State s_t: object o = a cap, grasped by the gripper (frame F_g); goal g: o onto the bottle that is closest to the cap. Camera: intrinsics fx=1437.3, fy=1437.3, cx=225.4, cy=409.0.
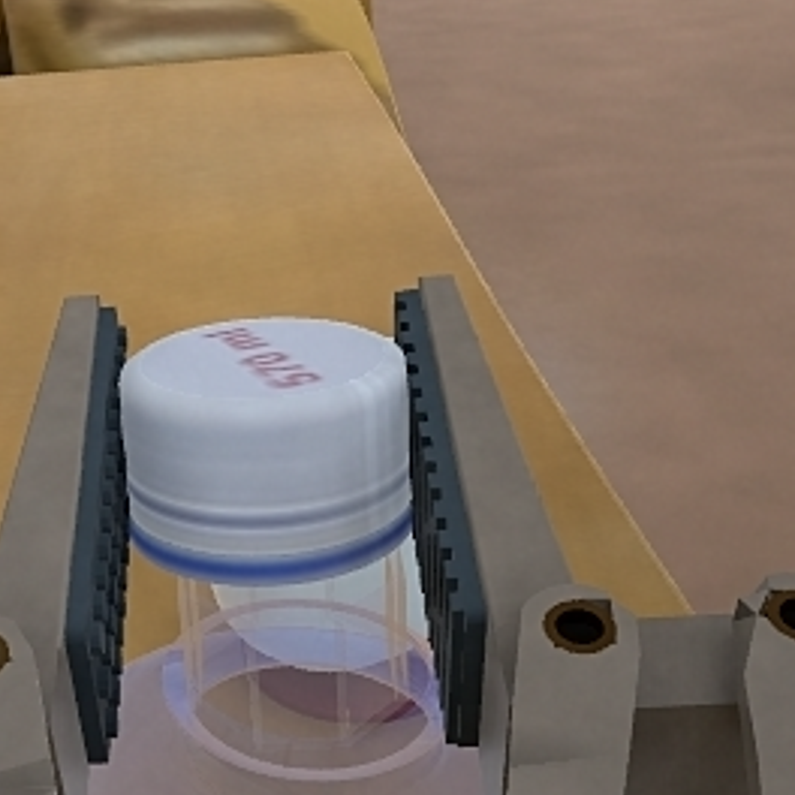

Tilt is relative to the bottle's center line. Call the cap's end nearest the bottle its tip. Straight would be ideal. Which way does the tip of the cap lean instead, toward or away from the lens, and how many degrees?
Toward the lens, 7°

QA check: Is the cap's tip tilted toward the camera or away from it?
The tip is tilted 7° toward the camera.

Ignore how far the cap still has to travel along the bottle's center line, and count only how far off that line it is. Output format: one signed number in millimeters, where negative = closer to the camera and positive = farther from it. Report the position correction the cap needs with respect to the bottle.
-2.9

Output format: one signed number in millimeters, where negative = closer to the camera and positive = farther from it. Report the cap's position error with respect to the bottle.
2.9

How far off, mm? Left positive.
1.7 mm

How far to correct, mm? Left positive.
-1.7 mm
